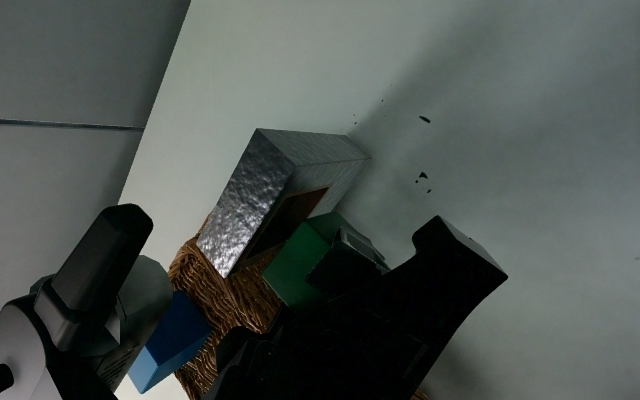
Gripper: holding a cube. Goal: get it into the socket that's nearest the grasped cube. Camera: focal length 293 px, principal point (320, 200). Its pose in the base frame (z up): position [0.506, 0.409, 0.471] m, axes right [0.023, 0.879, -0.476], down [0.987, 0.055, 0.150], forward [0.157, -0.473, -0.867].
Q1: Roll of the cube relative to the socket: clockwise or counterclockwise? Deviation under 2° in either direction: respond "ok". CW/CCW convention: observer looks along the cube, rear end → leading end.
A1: Clockwise

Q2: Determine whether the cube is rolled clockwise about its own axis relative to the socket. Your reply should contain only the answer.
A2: Yes

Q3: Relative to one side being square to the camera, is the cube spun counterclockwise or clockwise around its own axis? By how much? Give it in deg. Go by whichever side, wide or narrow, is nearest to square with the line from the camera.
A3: Counterclockwise, 28°

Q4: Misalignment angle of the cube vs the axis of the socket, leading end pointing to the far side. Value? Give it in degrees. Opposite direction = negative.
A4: 0

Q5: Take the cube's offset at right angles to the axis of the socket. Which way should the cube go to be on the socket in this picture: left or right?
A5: right

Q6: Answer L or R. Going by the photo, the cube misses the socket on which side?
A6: L

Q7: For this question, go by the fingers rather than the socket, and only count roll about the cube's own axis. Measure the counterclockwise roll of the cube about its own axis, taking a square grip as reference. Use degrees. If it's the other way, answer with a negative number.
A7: -1

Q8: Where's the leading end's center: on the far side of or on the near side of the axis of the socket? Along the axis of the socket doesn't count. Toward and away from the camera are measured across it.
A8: Far side

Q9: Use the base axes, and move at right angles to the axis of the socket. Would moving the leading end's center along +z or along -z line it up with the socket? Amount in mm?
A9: +z, 7 mm

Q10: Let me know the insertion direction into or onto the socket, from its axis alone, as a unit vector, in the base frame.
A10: [-0.63, -0.77, 0.00]

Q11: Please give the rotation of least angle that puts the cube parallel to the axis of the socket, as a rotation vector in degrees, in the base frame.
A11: [0, 0, 0]
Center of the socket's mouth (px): (290, 221)
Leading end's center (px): (300, 239)
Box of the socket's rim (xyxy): [244, 186, 330, 260]
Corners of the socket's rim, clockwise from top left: (285, 198), (330, 186), (292, 237), (244, 260)
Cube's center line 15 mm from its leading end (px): (315, 255)
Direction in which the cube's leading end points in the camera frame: [-0.69, -0.67, 0.26]
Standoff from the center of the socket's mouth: 11 mm
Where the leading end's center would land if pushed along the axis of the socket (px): (288, 228)
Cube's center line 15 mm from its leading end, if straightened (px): (315, 255)
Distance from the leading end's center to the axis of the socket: 11 mm
